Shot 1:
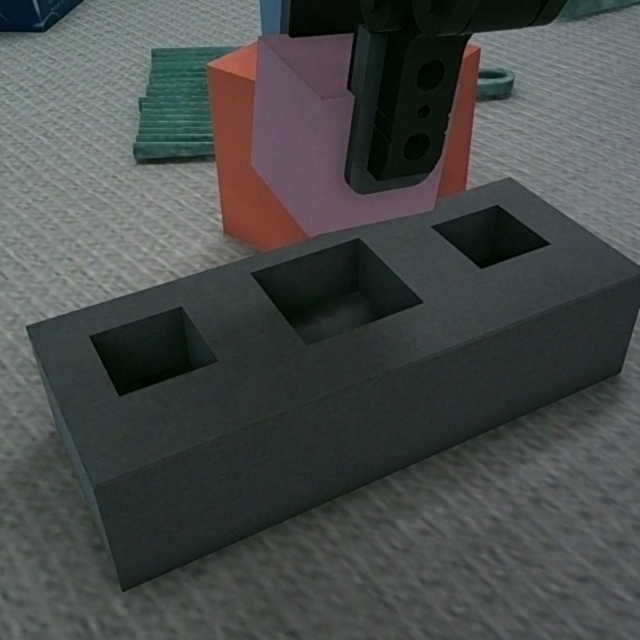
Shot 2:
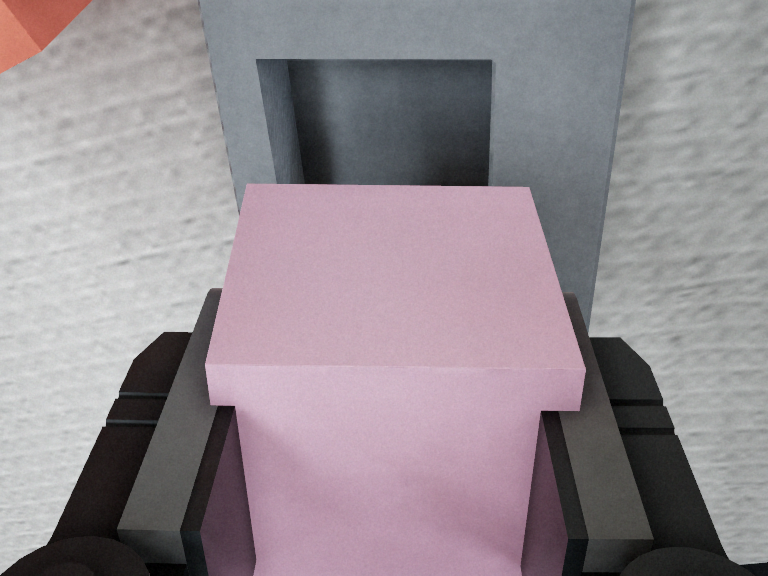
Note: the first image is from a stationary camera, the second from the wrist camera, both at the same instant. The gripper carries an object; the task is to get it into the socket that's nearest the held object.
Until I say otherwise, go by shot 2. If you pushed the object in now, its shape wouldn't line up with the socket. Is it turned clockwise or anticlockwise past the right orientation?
It's turned clockwise past it.
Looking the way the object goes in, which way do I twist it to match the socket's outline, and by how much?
Counterclockwise, 1.7°
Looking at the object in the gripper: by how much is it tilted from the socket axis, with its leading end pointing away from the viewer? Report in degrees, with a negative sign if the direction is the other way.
5.7
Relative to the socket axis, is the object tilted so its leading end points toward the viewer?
No
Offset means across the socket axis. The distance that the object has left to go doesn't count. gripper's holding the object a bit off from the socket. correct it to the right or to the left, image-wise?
to the left
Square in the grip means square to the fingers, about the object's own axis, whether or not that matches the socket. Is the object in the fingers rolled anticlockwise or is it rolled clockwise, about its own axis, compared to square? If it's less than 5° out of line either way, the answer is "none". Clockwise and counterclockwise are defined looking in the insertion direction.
none
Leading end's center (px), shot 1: (340, 187)
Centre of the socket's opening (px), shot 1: (335, 287)
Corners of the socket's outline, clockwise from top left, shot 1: (247, 272), (359, 237), (426, 302), (306, 345)
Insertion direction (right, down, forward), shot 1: [0.01, 0.78, 0.63]
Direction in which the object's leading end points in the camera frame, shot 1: [-0.10, 0.76, 0.64]
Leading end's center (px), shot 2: (391, 301)
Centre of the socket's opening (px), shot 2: (381, 164)
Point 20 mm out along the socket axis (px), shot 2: (369, 233)
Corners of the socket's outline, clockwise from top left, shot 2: (255, 59), (497, 55), (489, 255), (286, 253)
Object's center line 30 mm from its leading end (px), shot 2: (386, 466)
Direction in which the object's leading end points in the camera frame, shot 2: [0.02, -0.56, 0.83]
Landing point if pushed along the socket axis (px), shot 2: (406, 167)
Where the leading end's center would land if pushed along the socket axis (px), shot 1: (340, 295)
